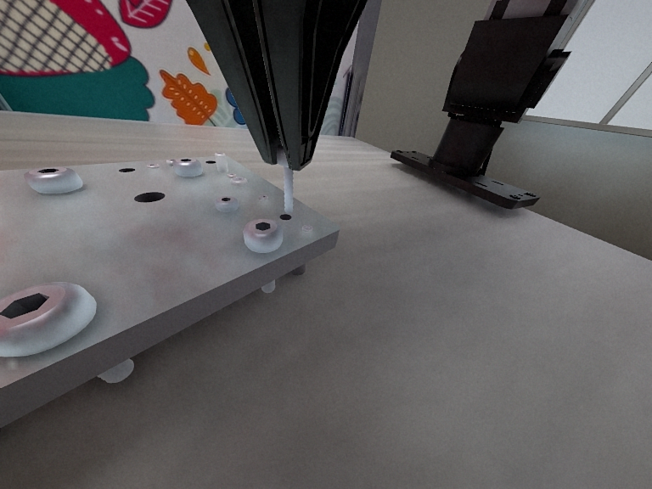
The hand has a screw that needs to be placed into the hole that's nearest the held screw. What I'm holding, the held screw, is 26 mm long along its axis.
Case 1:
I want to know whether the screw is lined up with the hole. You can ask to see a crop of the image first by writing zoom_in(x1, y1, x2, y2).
zoom_in(210, 130, 310, 230)
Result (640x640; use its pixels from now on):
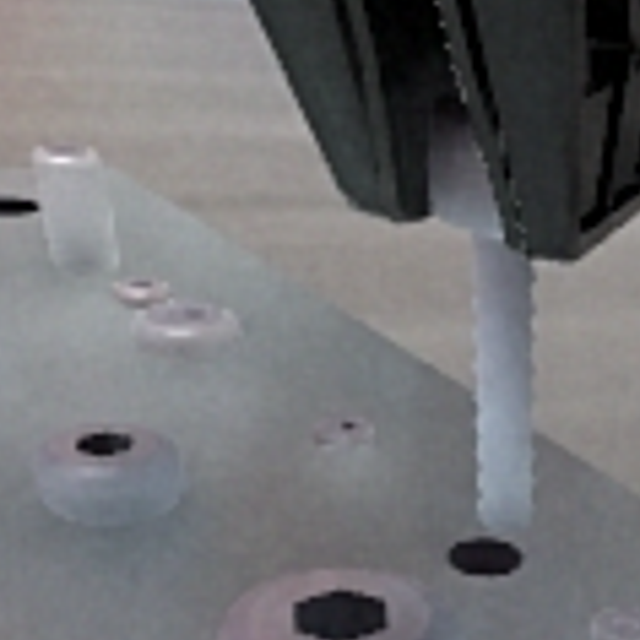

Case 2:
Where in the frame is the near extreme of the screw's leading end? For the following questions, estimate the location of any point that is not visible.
[505, 534]

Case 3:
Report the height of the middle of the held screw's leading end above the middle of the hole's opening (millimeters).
2 mm

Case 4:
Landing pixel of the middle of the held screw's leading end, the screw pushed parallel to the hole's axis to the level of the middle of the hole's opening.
[505, 545]

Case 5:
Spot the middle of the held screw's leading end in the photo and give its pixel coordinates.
[505, 520]

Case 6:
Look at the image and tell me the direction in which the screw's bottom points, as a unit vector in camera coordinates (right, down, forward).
[-0.11, 0.79, 0.60]

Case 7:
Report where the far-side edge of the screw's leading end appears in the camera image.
[505, 507]

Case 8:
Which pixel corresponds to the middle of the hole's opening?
[485, 557]

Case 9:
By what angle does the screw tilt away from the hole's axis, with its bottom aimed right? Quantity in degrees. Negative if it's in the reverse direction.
+1

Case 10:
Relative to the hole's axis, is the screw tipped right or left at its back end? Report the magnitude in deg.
Left, 1 degree

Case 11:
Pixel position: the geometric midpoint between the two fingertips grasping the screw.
[512, 177]

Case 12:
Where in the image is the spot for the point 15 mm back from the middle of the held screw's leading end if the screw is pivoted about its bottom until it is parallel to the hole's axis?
[508, 294]

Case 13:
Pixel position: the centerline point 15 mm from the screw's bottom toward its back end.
[503, 293]

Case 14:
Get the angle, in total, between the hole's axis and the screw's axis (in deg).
1 degree
